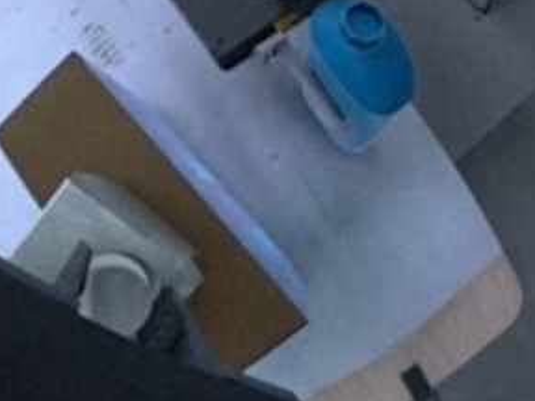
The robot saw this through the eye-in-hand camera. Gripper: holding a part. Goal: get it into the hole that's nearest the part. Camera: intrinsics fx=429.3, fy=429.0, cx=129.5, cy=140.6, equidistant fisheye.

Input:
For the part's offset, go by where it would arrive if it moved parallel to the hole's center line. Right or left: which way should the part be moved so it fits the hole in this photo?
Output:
right
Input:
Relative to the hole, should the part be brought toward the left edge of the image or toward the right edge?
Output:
It should be brought toward the right edge.
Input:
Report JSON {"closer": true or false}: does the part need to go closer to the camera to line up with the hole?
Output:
{"closer": false}
